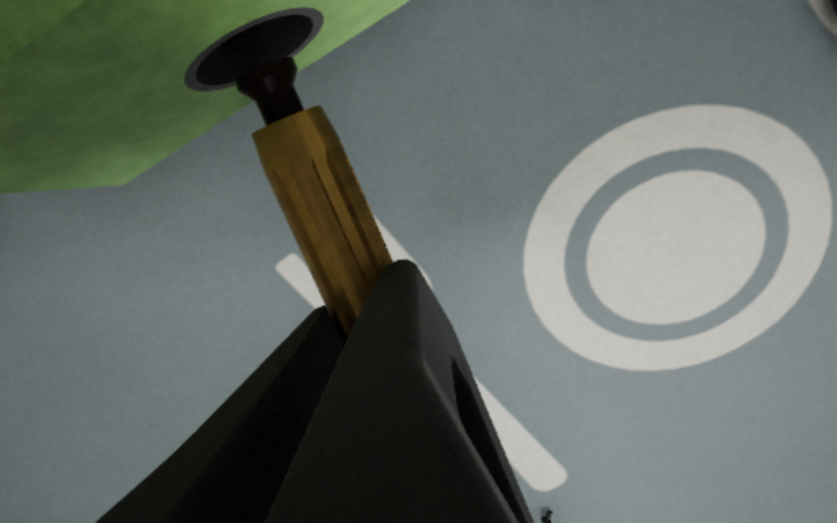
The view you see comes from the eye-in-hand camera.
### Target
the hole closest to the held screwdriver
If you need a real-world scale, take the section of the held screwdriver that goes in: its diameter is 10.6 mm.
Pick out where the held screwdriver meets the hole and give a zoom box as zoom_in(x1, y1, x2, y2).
zoom_in(20, 0, 490, 470)
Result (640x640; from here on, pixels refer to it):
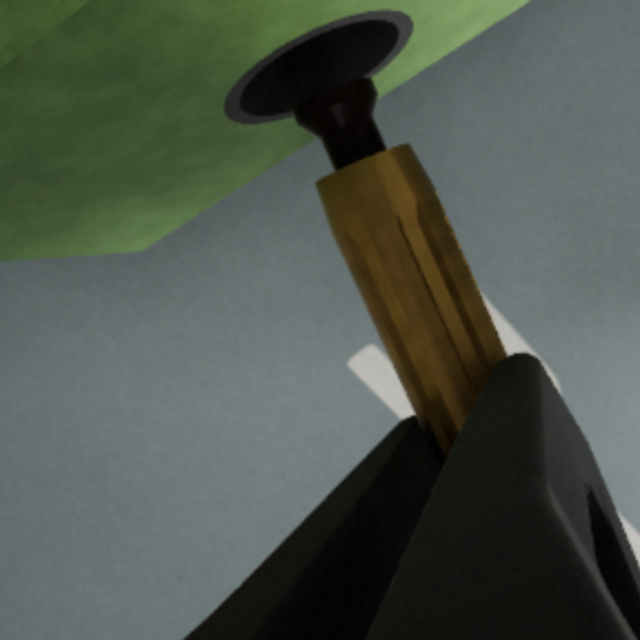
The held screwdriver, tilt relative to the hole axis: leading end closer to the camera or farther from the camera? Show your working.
If it were straight, the held screwdriver would be seen about 72° from end-on
It's seen about 82° from end-on
Its back end leans 82 - 72 = 10° farther from the camera, so its leading end points closer to the camera
So: Closer
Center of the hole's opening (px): (321, 70)
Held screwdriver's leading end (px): (330, 91)
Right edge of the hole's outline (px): (398, 30)
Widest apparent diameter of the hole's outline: 175 px
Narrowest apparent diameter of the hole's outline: 61 px
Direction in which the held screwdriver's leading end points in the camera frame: [-0.39, -0.90, -0.19]
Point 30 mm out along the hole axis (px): (475, 357)
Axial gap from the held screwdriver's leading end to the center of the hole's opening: 2.2 mm
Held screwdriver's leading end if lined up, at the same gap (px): (332, 91)
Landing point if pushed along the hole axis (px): (319, 70)
